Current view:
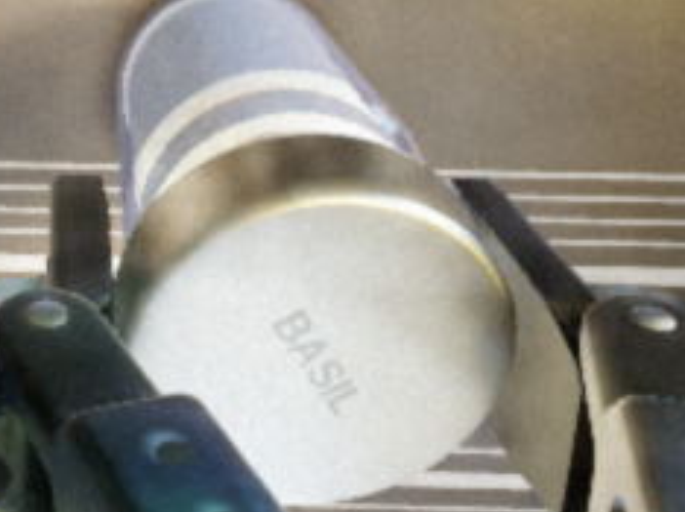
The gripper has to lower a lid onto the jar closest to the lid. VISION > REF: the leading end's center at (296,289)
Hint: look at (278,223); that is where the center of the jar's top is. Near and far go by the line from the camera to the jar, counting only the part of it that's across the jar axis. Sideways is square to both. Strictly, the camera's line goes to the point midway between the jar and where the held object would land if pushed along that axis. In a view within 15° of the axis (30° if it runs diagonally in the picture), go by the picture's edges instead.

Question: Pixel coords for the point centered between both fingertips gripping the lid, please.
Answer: (265,228)
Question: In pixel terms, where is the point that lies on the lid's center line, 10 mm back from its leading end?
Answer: (312,342)
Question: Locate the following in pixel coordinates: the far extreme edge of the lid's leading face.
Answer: (346,419)
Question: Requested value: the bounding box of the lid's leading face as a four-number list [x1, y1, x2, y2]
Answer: [113, 130, 480, 428]
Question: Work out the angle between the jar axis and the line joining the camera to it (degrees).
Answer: 22°
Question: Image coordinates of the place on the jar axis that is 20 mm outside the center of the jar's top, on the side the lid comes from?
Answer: (300,281)
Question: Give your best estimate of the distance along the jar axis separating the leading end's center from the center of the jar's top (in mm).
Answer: 24.2 mm
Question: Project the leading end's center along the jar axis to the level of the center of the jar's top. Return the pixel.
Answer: (269,218)
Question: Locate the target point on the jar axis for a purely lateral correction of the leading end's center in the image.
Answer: (305,295)
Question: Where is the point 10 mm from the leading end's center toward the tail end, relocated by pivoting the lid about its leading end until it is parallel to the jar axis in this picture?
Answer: (309,326)
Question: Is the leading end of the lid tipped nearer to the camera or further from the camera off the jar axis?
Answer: nearer
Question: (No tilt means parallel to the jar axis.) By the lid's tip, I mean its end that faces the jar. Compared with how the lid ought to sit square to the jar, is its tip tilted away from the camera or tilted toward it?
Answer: Toward it
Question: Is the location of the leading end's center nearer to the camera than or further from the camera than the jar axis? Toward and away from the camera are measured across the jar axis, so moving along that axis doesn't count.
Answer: nearer
